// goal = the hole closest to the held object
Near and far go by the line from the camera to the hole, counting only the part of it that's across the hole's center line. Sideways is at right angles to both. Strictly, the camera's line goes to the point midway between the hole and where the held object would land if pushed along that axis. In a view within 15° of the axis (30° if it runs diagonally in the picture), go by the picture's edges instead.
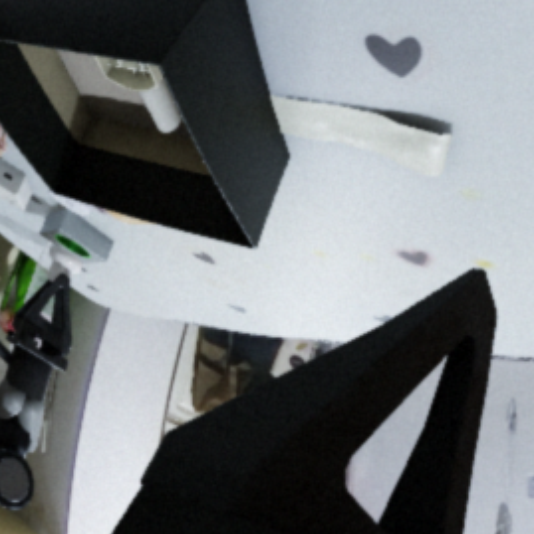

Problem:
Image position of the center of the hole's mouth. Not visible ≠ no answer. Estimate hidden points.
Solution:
[72, 246]

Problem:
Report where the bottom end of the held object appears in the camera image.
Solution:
[66, 255]

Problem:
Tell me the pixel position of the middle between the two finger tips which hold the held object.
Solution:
[62, 275]

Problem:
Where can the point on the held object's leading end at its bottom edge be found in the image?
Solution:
[82, 265]

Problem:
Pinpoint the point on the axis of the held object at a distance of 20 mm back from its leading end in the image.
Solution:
[60, 270]

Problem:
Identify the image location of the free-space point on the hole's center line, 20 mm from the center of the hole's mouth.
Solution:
[66, 261]

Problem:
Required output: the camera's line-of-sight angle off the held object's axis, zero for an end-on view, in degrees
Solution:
79 deg

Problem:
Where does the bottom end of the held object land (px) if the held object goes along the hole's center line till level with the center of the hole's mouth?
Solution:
[70, 245]
